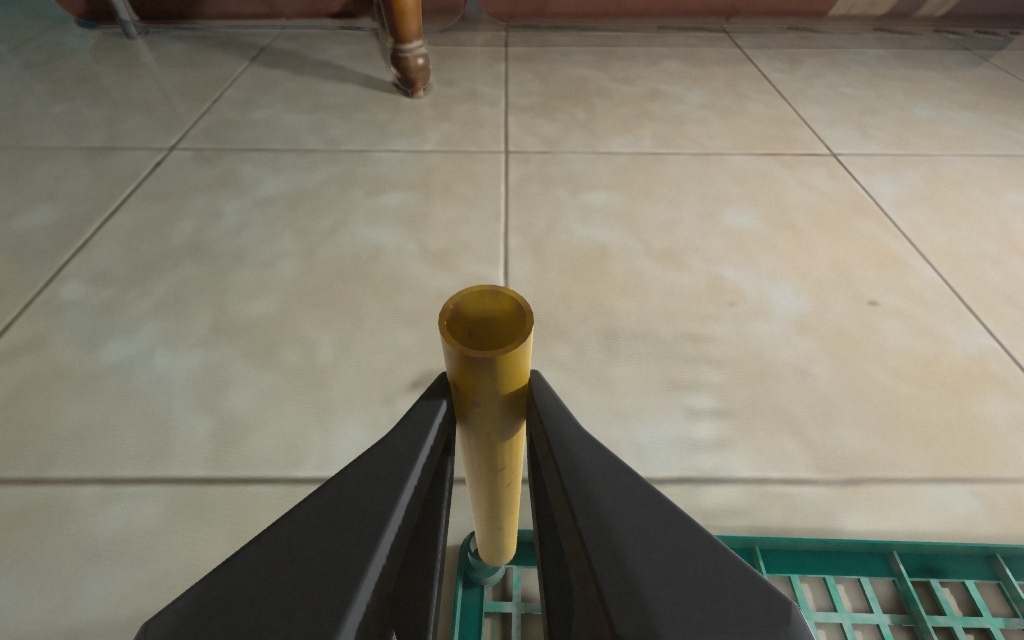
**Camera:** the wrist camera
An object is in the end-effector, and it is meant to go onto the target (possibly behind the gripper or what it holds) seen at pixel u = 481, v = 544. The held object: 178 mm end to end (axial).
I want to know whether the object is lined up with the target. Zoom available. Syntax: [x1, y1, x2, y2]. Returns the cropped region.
[440, 490, 560, 610]
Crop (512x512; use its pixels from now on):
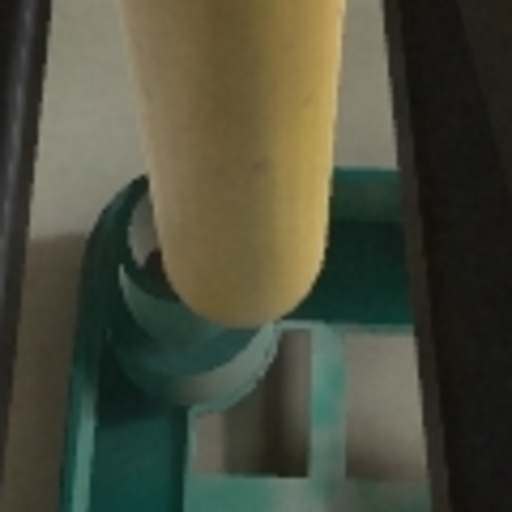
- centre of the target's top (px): (178, 230)
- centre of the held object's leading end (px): (242, 236)
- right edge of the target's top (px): (244, 231)
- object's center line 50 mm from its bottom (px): (236, 104)
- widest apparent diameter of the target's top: 140 px
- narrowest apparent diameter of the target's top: 128 px
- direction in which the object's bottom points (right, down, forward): [-0.01, 0.64, 0.76]
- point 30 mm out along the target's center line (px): (167, 159)
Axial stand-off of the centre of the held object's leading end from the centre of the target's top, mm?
Can't tell exactly from nearly end-on: about 0 to 11 mm. A side view would settle it.
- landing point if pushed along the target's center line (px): (243, 241)
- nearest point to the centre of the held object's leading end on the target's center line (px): (178, 225)
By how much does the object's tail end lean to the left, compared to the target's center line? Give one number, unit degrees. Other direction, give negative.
0
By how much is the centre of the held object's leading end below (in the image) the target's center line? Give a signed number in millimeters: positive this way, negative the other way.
1
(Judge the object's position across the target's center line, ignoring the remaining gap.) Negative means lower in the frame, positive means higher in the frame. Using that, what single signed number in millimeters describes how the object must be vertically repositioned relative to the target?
+1 mm
